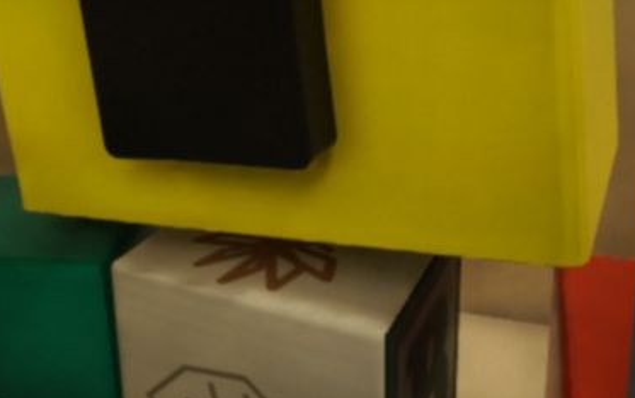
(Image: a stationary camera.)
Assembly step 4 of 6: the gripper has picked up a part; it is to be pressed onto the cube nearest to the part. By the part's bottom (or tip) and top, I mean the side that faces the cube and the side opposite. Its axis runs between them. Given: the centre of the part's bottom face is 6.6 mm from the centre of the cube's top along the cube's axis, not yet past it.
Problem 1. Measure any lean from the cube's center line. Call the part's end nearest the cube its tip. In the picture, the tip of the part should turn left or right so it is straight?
left

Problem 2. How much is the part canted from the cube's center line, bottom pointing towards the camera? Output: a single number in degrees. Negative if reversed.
0.7

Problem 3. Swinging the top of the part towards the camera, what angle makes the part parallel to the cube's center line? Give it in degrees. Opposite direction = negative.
0.7

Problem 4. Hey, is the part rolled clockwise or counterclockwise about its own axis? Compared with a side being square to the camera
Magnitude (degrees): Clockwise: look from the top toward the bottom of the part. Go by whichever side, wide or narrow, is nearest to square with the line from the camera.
27.7° clockwise

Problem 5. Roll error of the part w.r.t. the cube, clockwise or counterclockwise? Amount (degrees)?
1.0° clockwise
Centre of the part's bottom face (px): (296, 179)
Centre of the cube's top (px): (293, 233)
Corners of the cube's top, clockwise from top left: (104, 262), (237, 170), (467, 207), (387, 338)
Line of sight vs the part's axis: 69.4°
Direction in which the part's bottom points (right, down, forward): [0.18, 0.96, 0.23]
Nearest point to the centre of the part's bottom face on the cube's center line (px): (292, 180)
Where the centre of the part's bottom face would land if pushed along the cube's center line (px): (297, 233)
